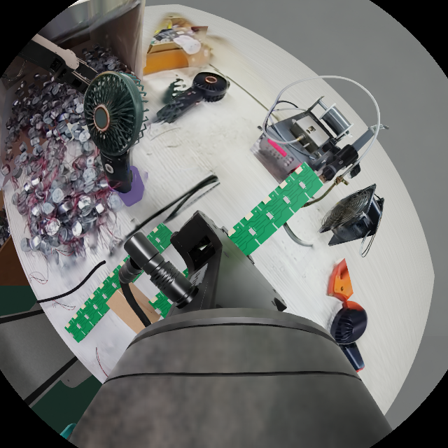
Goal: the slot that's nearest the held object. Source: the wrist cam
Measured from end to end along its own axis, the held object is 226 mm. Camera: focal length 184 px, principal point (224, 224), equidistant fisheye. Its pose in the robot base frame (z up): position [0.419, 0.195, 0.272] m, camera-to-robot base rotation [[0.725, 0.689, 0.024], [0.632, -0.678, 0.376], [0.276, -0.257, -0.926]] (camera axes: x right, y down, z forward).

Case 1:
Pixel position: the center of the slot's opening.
(139, 302)
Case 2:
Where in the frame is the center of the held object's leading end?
(157, 311)
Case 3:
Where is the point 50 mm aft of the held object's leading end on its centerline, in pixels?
(186, 288)
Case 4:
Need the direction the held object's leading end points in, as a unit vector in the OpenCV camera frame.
[-0.74, 0.67, 0.08]
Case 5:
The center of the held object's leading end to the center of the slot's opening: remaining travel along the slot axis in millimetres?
3.2 mm
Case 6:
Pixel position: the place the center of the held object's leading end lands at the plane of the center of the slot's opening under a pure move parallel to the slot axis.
(155, 313)
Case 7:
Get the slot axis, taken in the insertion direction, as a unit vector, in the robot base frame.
[0.00, -0.97, -0.24]
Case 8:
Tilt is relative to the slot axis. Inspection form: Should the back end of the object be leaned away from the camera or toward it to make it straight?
The back end should be leaned 13° away from the camera.
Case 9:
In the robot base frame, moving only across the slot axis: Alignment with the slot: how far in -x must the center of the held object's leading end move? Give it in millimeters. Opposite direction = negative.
+21.3
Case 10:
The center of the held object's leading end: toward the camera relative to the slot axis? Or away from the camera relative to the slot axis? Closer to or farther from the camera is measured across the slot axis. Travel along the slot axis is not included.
away
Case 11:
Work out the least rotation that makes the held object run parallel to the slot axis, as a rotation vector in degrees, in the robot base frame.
[-13, -1, 4]
